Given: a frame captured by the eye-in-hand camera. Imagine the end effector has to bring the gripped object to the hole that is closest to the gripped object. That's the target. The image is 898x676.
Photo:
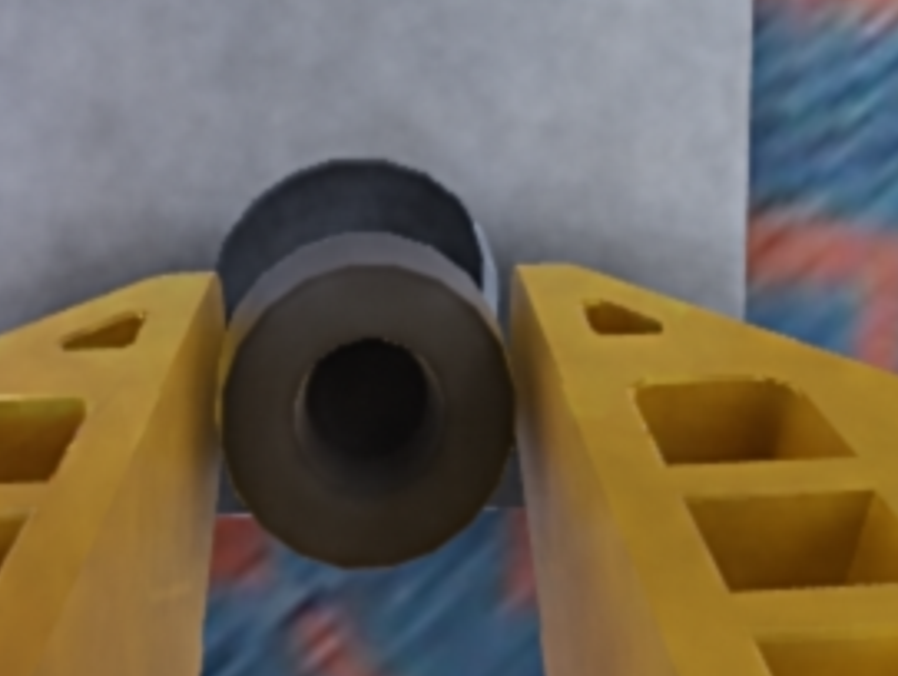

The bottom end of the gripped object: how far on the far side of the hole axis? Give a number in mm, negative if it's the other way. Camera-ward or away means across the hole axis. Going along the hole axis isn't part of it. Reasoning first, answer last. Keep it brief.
Leading end at (363,376), hole at (355,302)
Gap along the axis ≈ 3.0 mm
Pushed straight in, it lands at (361,365)
Its miss has a component of 63.2 px away from the camera
Scale that way ≈ 10.91 px/mm
Offset = 63.2 / 10.91 = 5.8 mm
So: 5.8
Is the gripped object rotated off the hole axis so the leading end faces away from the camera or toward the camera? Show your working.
If it were straight, the gripped object would be seen about 19° from end-on
It's seen about 13° from end-on
Its rear end leans 19 - 13 = 6° toward the camera, so its leading end points away from the camera
So: away
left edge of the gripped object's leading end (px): (218,408)
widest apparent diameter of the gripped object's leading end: 298 px
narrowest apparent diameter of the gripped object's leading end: 284 px
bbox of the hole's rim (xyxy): [209, 158, 497, 446]
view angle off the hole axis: 15°
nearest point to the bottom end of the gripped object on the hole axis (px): (357,311)
